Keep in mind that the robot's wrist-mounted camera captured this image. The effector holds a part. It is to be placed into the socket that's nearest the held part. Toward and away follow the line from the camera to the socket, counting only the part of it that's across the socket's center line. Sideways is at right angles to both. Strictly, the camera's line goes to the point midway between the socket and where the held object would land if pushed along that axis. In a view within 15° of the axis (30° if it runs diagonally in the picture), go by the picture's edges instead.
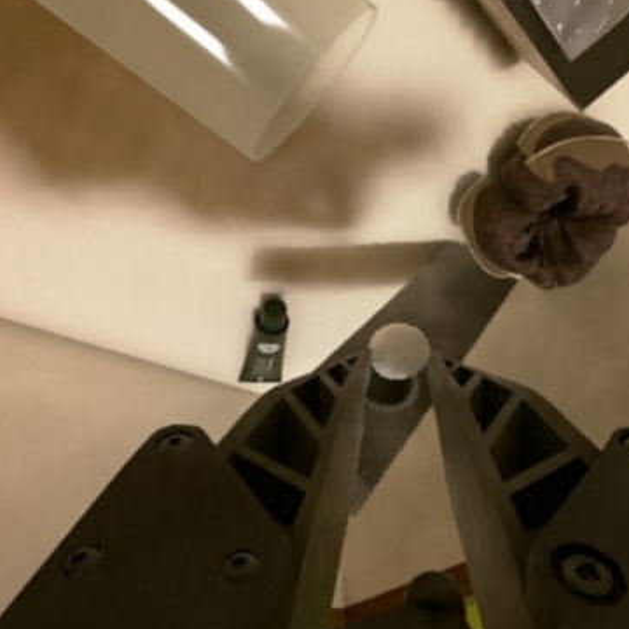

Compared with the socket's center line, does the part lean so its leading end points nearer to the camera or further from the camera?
further
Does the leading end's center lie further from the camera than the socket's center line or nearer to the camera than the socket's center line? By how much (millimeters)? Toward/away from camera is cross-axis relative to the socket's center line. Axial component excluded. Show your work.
Leading end at x=394, y=351, socket at x=383, y=377
Gap along the axis ≈ 12.6 mm
Pushed straight in, it lands at x=382, y=376
Its miss has a component of 0.9 px further from the camera
Scale that way ≈ 2.69 px/mm
Offset = 0.9 / 2.69 = 0.3 mm
Final answer: 0.3 mm further
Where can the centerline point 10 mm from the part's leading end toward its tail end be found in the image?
x=403, y=350
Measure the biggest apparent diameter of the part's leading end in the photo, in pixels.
56
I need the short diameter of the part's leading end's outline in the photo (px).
53
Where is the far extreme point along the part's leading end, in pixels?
x=409, y=329
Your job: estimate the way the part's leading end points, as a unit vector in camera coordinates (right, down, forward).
[-0.18, 0.20, 0.96]
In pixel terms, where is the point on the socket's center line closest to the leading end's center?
x=395, y=352
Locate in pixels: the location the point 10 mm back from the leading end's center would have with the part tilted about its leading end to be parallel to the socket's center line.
x=405, y=329
